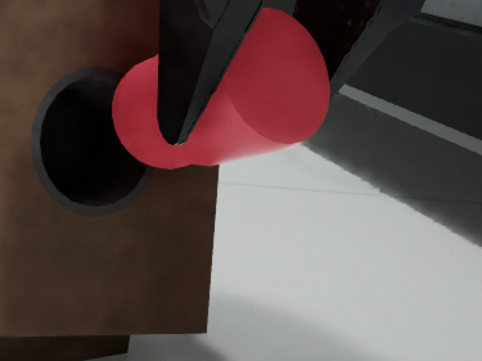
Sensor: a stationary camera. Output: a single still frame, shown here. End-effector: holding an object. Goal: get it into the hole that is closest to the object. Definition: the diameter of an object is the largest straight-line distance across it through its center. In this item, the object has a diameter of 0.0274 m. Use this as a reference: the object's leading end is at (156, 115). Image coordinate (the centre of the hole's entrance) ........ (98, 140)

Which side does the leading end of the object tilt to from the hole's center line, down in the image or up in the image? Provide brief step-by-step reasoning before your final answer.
Leading end at (156, 115)
30 mm back along its center line: (241, 86)
If it were straight, that would be at (245, 114)
The difference has a component of 27.6 px up in the image
At about 5.12 px/mm, that's 27.6 / 5.12 = 5.4 mm
Its tail end leans asin(5.4 / 30) = 10° that way, so its leading end points down in the image
So: down
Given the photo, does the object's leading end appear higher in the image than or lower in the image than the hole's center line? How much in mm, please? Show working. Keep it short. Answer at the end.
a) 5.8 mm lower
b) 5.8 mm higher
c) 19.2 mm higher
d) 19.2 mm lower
Leading end at (156, 115), hole at (98, 140)
Gap along the axis ≈ 3.3 mm
Pushed straight in, it lands at (148, 115)
Its miss has a component of 25.6 px up in the image
Scale that way ≈ 4.41 px/mm
Offset = 25.6 / 4.41 = 5.8 mm
So: b
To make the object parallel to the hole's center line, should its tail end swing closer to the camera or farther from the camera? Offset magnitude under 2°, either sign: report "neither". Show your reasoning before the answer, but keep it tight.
Leading end at (156, 115)
30 mm back along its center line: (241, 86)
If it were straight, that would be at (245, 114)
The difference has a component of 2.1 px closer to the camera
At about 3.92 px/mm, that's 2.1 / 3.92 = 0.5 mm
Its tail end leans asin(0.5 / 30) = 1° that way, so its leading end points farther from the camera
So: neither
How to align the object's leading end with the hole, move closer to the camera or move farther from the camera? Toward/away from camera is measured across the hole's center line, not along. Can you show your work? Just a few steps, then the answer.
Leading end at (156, 115), hole at (98, 140)
Gap along the axis ≈ 3.3 mm
Pushed straight in, it lands at (148, 115)
Its miss has a component of 50.0 px farther from the camera
Scale that way ≈ 3.7 px/mm
Offset = 50.0 / 3.7 = 13.5 mm
So: closer
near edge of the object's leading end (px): (112, 115)
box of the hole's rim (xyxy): [39, 75, 151, 206]
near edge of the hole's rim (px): (39, 140)
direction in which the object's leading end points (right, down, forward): [-0.48, 0.26, 0.84]
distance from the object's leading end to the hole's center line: 14.7 mm
